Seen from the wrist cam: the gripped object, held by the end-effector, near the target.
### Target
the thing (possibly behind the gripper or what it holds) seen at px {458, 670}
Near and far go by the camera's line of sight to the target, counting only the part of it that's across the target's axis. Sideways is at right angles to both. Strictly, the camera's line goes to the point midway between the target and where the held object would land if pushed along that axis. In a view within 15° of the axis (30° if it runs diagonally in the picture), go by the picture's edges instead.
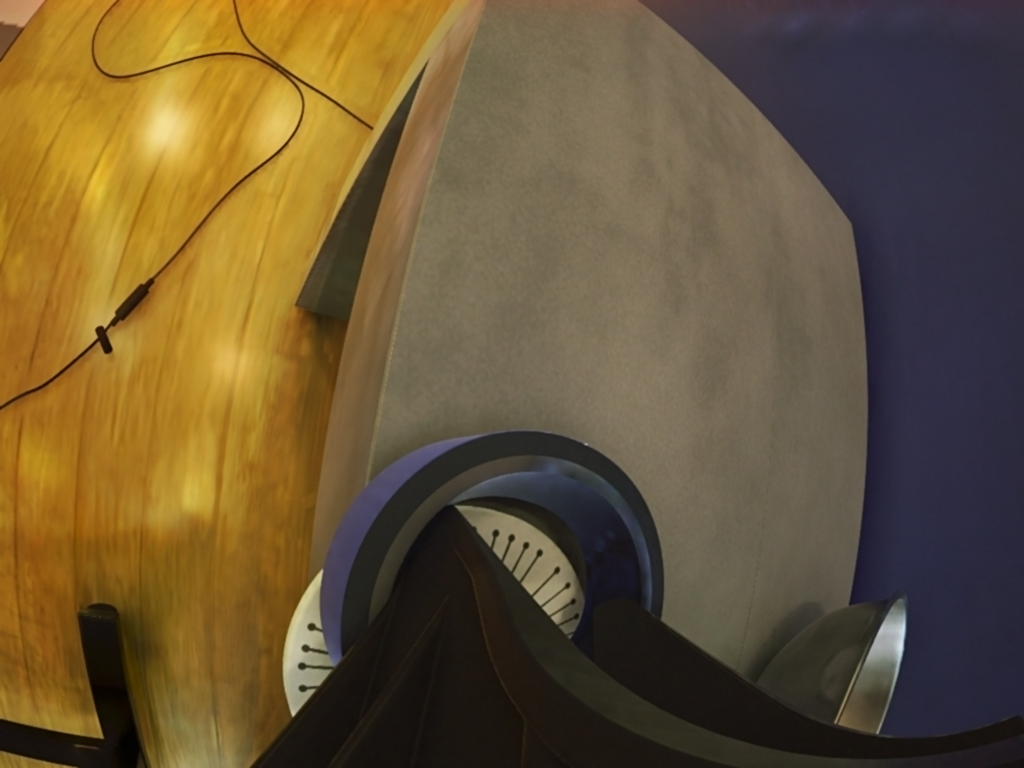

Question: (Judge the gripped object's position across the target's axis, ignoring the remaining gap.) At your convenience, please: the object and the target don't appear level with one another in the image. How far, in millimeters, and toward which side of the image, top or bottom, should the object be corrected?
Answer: Toward the bottom, 22.5 mm

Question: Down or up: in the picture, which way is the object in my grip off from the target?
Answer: up

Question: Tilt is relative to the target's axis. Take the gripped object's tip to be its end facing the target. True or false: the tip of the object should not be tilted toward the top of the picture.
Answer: False

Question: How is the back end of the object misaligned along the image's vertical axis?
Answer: Tilted up

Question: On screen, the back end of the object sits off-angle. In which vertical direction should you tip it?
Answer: Down
